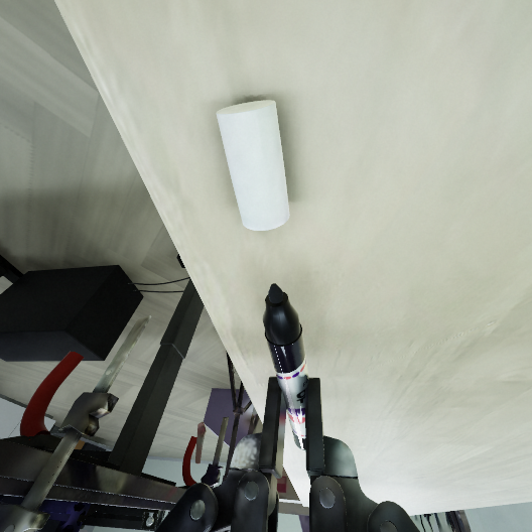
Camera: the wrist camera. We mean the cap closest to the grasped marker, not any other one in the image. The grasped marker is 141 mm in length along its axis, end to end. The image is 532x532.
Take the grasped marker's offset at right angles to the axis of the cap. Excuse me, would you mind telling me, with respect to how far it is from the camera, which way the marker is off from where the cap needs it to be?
Too near the camera
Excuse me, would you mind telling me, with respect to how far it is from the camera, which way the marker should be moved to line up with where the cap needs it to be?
Farther from the camera
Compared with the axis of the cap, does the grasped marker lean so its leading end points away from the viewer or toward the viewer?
away
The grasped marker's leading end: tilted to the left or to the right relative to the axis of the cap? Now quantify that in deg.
0 deg
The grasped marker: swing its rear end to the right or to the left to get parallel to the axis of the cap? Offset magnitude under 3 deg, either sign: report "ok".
ok
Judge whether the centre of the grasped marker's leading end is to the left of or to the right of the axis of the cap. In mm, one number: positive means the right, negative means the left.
-2
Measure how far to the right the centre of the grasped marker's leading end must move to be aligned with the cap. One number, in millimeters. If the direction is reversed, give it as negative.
+2
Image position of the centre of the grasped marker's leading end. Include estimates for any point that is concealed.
(273,284)
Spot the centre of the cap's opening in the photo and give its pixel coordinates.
(265,217)
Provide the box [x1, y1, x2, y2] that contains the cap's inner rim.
[243, 206, 288, 230]
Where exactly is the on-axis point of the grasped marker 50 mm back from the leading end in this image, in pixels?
(291,367)
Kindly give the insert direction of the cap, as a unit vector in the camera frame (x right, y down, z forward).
[-0.13, -0.71, -0.69]
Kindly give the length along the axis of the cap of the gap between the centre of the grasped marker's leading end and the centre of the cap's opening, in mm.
18 mm
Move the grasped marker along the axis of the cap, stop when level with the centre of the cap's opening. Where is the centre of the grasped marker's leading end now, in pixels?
(263,236)
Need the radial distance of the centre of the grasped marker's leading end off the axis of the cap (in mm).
10 mm
